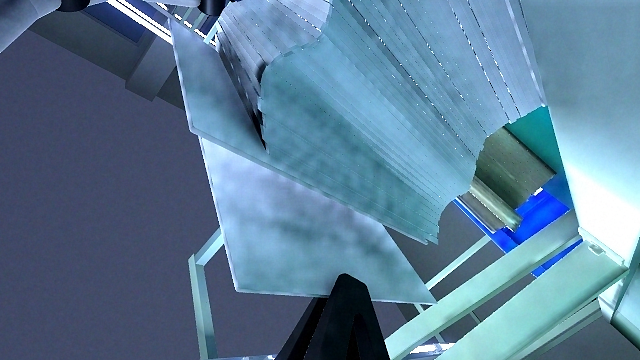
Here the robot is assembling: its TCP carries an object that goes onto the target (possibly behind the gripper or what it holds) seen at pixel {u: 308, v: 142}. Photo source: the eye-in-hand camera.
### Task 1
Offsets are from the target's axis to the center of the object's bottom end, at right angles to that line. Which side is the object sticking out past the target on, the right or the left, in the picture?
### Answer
right
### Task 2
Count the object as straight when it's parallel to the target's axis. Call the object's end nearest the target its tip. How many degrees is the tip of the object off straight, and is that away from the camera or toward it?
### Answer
1.5°, toward the camera
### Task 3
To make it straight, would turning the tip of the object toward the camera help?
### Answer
No
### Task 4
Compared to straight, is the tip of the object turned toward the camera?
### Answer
Yes
